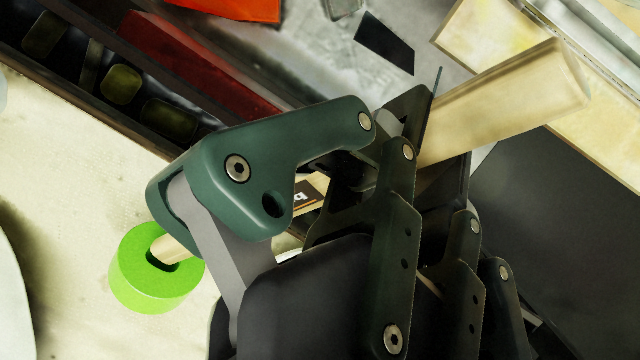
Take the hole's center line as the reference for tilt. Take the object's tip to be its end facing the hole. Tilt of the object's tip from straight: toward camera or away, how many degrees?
Away, 10°
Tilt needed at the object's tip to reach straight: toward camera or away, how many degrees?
Toward, 10°
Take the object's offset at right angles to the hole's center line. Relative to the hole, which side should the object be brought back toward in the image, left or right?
Right
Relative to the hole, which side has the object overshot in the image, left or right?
Left
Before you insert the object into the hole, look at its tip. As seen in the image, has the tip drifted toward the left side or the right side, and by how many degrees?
The left side, 15 degrees
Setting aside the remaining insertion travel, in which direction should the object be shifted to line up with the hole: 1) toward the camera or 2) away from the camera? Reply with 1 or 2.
1
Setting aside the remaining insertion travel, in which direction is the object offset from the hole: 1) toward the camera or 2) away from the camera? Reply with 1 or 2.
2
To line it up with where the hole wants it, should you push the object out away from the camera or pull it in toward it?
Pull in
